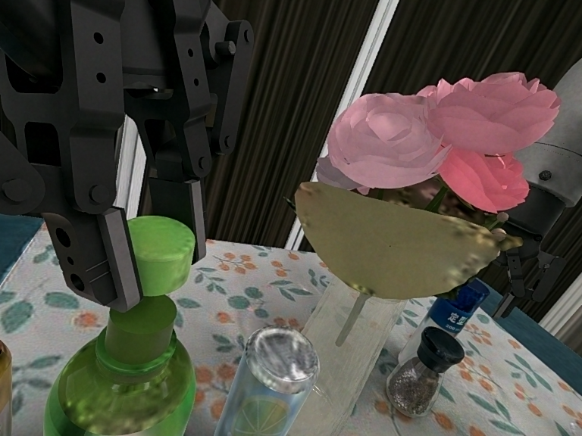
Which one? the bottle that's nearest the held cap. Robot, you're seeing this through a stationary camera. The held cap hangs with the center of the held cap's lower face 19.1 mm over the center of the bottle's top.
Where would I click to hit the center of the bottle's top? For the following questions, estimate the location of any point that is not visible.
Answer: (144, 310)

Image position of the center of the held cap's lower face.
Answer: (152, 270)

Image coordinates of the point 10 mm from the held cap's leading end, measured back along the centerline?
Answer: (154, 250)

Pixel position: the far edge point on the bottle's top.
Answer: (148, 289)

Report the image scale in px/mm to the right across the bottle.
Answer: 2.6

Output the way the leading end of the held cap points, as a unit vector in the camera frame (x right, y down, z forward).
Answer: [-0.31, 0.84, 0.46]

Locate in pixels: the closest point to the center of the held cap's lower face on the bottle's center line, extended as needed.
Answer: (152, 274)

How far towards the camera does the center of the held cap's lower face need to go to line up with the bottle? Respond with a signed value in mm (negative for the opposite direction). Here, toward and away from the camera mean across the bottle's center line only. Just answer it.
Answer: 2.6

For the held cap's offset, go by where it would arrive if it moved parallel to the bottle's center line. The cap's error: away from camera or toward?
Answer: Away from the camera.

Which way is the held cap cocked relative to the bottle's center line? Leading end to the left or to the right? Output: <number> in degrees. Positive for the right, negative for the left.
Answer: 3

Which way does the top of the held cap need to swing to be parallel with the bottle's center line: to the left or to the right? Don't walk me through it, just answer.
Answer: Right

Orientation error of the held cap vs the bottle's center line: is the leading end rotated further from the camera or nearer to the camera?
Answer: Further
